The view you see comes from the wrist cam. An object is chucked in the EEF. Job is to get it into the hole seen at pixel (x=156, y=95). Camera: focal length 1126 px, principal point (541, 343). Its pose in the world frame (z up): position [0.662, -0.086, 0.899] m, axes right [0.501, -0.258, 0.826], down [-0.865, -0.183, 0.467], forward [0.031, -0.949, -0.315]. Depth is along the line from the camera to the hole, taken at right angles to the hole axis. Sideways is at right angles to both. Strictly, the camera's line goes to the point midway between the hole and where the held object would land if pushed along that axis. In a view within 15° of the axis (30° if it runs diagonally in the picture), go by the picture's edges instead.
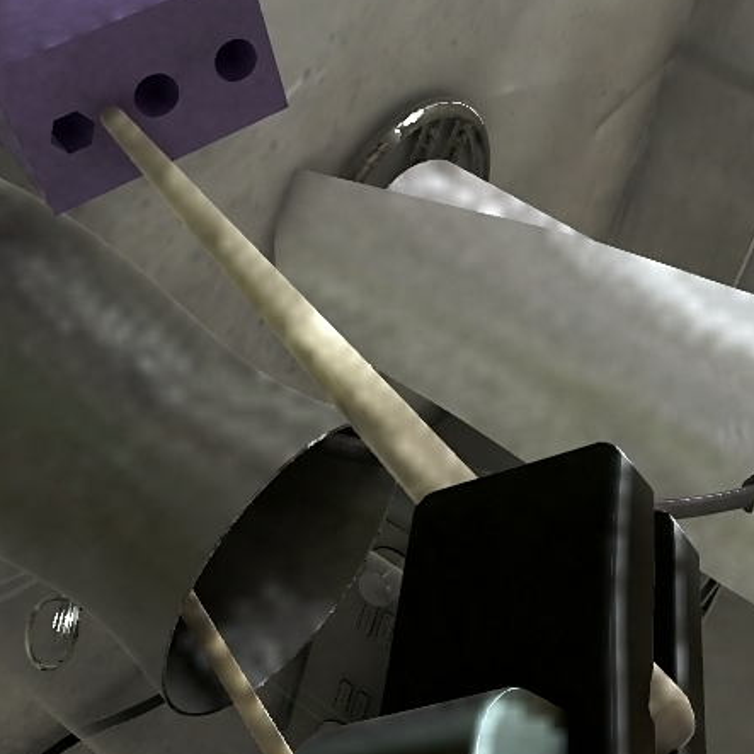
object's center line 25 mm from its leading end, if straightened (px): (156, 165)

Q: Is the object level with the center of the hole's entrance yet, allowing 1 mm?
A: yes
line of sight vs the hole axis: 33.4°
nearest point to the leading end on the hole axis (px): (158, 97)

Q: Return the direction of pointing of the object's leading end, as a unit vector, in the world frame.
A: [0.10, -0.55, -0.83]
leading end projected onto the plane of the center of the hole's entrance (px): (109, 114)
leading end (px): (111, 116)

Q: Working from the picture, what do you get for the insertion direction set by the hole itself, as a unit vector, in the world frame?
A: [0.18, -0.28, -0.94]

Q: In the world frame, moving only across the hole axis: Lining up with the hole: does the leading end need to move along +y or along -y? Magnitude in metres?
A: 0.006 m -y

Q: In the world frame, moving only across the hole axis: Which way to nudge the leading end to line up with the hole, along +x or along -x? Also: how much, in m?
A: 0.010 m +x

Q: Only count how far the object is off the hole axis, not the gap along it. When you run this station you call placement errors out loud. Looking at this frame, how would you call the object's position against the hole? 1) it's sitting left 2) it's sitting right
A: 1

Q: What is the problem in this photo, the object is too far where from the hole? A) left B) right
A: A

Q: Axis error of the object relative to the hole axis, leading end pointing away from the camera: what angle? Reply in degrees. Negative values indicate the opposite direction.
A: 17.3

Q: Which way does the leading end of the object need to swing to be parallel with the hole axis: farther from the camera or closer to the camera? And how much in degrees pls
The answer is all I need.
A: 17.3° closer
